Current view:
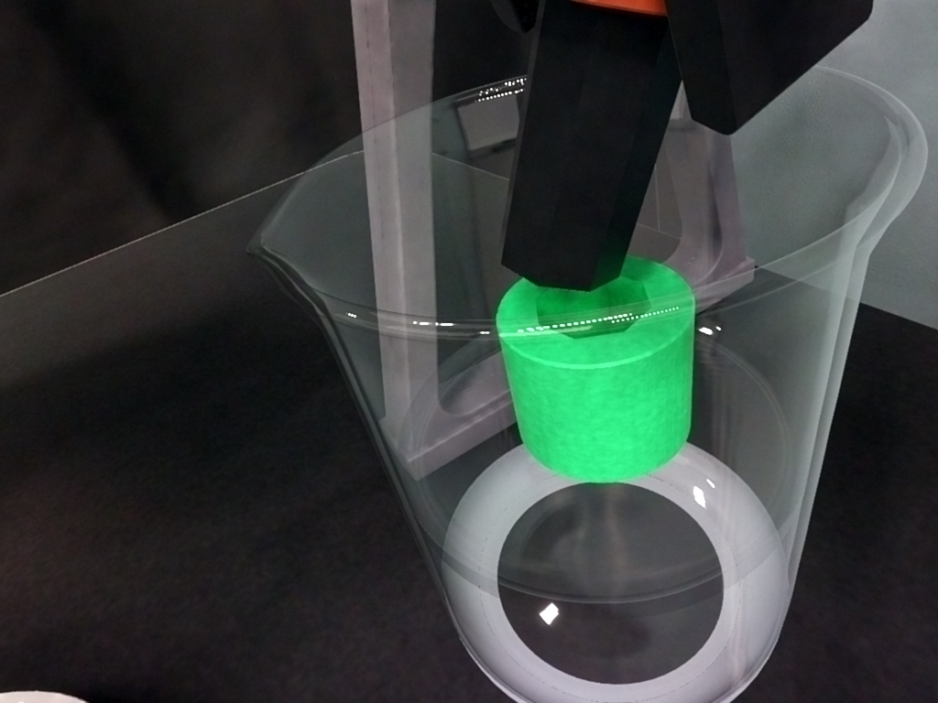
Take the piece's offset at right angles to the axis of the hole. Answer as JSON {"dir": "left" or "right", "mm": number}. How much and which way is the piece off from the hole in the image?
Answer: {"dir": "left", "mm": 5.1}
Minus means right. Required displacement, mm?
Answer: -5.1 mm
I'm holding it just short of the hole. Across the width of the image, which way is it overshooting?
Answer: To the left.
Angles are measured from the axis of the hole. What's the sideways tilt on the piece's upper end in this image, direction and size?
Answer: Right, 18°
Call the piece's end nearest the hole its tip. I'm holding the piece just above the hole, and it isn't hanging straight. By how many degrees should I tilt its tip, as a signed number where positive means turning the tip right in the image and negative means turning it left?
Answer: 18°
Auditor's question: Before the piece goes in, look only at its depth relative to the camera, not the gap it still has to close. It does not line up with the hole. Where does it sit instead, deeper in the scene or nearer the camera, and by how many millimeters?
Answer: Nearer the camera, 4.3 mm
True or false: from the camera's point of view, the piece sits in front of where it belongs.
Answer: True
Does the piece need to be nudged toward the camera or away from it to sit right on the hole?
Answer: Away from it
